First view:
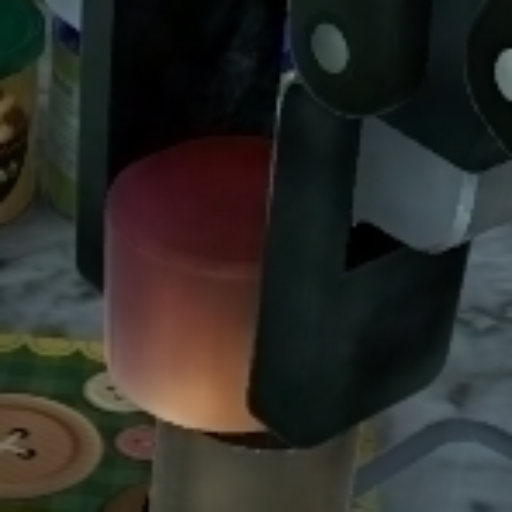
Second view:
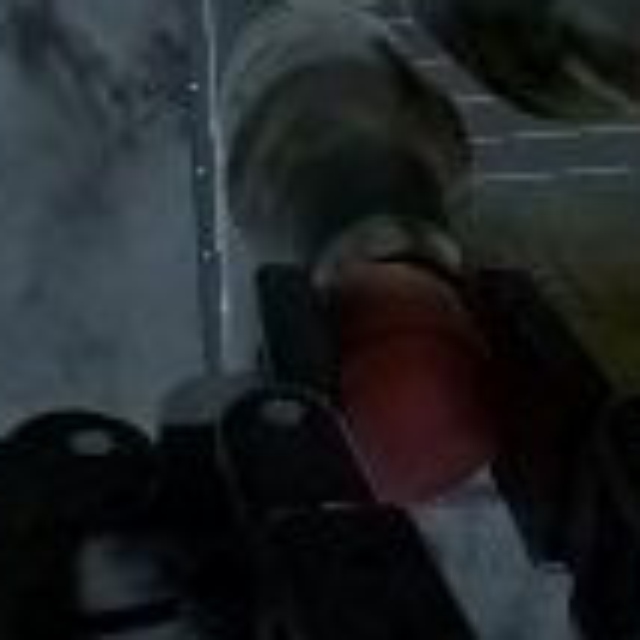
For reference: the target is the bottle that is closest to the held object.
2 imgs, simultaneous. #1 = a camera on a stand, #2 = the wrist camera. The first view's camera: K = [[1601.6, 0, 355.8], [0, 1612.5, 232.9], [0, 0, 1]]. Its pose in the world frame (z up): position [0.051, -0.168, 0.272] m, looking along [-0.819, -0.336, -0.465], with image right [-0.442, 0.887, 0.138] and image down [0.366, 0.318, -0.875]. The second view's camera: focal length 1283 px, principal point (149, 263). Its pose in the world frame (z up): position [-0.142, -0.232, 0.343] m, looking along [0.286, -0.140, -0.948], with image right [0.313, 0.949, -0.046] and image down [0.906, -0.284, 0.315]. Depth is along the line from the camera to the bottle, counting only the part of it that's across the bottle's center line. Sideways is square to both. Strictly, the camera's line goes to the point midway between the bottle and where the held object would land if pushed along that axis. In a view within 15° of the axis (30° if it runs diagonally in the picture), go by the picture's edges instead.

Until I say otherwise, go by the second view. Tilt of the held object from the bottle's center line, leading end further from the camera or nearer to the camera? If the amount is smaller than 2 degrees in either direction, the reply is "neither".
nearer
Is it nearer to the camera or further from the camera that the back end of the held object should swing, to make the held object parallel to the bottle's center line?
nearer
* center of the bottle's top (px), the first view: (264, 388)
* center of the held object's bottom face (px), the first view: (229, 354)
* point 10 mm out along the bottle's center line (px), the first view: (275, 304)
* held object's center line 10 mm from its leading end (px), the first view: (233, 274)
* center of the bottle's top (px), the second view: (403, 327)
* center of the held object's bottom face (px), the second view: (377, 348)
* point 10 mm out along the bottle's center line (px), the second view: (414, 356)
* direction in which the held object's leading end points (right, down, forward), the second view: [0.01, -0.41, 0.91]
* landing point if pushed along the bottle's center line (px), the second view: (375, 340)
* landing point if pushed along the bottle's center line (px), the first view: (226, 377)
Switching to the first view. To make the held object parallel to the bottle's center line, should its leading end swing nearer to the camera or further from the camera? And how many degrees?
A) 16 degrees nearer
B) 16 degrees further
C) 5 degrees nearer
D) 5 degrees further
C
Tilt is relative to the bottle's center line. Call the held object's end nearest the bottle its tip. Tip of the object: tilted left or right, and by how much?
Right by 3°
